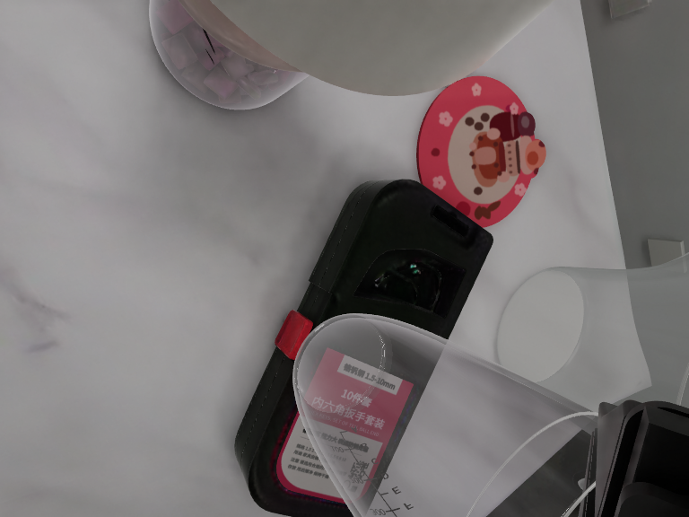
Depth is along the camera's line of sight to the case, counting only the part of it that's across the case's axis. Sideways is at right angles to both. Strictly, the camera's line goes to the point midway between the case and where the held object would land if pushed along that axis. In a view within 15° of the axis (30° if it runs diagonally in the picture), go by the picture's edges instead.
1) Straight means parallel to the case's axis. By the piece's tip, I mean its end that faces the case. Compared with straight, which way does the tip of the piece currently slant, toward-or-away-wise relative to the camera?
Toward the camera
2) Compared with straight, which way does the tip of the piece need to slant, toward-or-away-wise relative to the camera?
Away from the camera
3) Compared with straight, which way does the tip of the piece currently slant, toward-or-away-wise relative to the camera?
Toward the camera
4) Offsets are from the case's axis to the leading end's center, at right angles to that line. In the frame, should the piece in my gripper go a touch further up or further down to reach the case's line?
up
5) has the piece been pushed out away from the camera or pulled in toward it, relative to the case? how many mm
pulled in toward the camera, 21.3 mm
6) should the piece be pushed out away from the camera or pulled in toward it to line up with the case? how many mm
pushed out away from the camera, 21.3 mm
